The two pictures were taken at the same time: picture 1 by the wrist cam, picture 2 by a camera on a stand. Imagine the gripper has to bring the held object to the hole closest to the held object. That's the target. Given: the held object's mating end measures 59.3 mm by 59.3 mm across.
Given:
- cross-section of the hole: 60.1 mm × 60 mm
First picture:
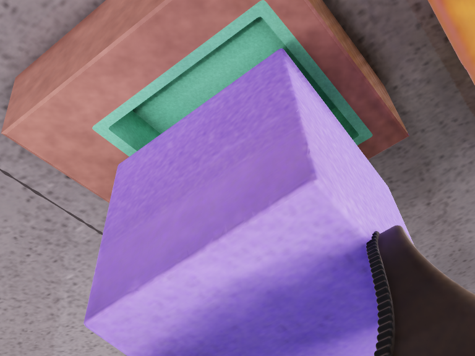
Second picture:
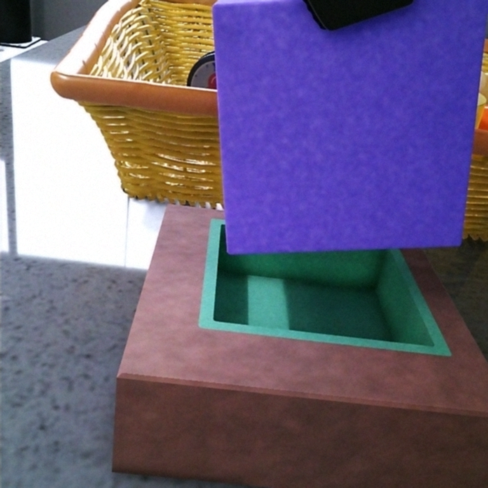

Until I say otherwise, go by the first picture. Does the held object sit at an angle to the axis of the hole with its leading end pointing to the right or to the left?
right
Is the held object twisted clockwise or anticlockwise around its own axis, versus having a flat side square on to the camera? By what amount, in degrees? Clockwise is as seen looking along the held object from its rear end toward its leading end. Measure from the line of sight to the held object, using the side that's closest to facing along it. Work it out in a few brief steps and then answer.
Across its leading end, its midline runs from (182, 224) to (340, 122)
Square to the camera, that would run from (160, 188) to (354, 163)
So it's rolled about 30° anticlockwise
Final answer: anticlockwise, 30 deg
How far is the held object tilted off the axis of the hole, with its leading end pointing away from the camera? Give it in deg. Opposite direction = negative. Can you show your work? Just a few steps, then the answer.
Leading end at (257, 176)
50 mm back along its center line: (273, 301)
If it were straight, that would be at (286, 322)
The difference has a component of 20.2 px nearer to the camera
At about 2.19 px/mm, that's 20.2 / 2.19 = 9.2 mm
Its rear end leans asin(9.2 / 50) = 11° that way, so its leading end points further from the camera
Final answer: 11
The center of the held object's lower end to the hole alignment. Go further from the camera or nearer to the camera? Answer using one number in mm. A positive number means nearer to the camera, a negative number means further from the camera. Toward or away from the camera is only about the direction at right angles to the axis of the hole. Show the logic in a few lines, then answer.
The first picture: leading end at (257, 176), hole at (239, 132)
The second picture: leading end at (330, 210), hole at (313, 277)
Let g be the gap along the axis, d the offset away from the first picture's camera, and s the offset to the right in the first picture
s ≈ 2.9 mm
In the first picture it looks 14.1 mm out along the axis: 0.66 g + 0.75 d - 0.01 s = 14.1
In the second picture it looks 20.4 mm out along the axis: 0.88 g - 0.14 d + 0.46 s = 20.4
Solving: g = 21.6 mm, d = -0.2 mm
Final answer: -0.2
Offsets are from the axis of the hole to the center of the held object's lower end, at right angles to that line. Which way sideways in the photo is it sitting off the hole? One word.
right
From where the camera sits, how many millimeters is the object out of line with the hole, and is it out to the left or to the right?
2.9 mm, to the right
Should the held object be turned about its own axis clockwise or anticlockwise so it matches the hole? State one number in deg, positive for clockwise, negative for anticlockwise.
-1
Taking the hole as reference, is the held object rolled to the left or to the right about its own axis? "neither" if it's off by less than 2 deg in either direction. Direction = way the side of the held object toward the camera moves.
neither
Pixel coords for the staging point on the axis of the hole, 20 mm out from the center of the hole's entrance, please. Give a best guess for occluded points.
(247, 174)
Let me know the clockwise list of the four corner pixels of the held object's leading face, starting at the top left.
(116, 164), (281, 45), (389, 186), (238, 274)
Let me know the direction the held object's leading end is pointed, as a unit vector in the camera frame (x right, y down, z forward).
[-0.05, -0.58, 0.81]
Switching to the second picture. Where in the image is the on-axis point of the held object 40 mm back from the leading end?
(331, 71)
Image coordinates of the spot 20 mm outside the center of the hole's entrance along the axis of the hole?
(326, 218)
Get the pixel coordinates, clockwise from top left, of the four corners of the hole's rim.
(220, 224), (388, 244), (435, 346), (212, 321)
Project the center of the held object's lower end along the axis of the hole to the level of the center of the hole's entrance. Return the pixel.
(316, 273)
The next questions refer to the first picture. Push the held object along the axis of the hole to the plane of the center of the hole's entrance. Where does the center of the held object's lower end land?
(247, 129)
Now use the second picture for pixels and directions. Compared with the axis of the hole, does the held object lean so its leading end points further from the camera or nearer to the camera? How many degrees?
nearer, 1 deg
